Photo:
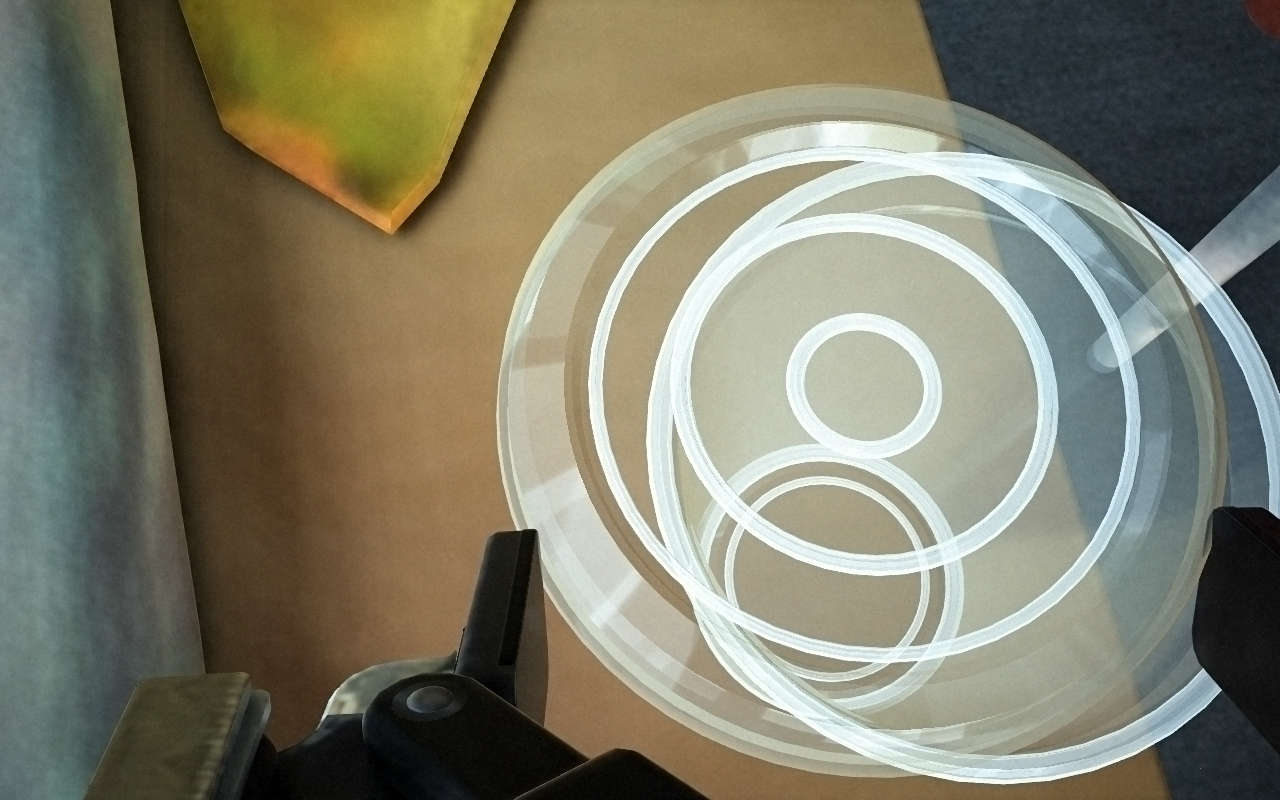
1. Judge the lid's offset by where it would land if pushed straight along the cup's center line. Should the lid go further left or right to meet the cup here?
right

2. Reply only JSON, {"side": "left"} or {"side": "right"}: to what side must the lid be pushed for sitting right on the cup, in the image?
{"side": "right"}

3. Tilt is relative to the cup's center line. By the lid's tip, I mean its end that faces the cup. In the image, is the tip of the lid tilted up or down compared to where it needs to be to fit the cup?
down

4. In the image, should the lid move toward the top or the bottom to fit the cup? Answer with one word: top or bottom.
bottom

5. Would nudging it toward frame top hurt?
Yes
